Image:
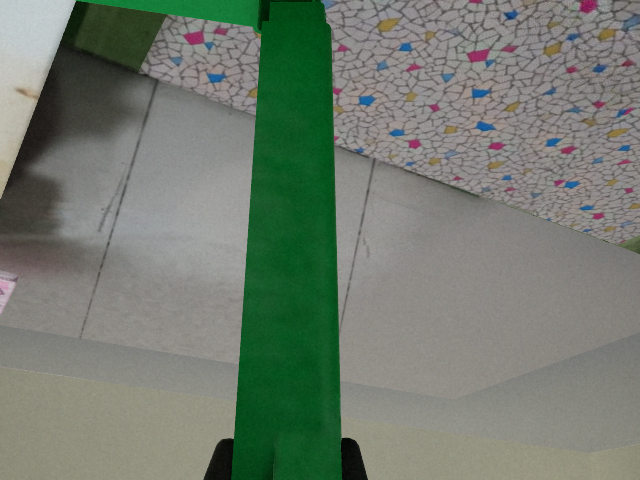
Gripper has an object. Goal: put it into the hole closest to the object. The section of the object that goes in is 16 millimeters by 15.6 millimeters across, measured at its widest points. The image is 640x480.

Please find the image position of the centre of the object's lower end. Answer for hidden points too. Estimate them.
[298, 24]

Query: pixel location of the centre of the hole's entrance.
[285, 15]

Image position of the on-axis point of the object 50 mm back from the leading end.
[295, 149]

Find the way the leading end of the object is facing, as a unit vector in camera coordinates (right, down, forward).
[-0.01, -0.81, 0.58]

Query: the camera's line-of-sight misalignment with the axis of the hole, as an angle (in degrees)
46°

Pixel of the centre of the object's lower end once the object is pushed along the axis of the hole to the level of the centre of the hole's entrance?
[298, 16]

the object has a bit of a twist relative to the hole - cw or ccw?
ccw

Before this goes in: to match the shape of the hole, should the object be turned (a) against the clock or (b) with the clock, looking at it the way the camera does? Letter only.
b

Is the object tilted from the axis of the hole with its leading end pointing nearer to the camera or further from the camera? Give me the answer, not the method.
further

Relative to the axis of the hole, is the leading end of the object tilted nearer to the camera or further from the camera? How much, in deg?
further, 10°

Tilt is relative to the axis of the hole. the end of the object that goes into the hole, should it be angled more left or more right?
right

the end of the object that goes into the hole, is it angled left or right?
left

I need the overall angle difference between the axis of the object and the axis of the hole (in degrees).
10°
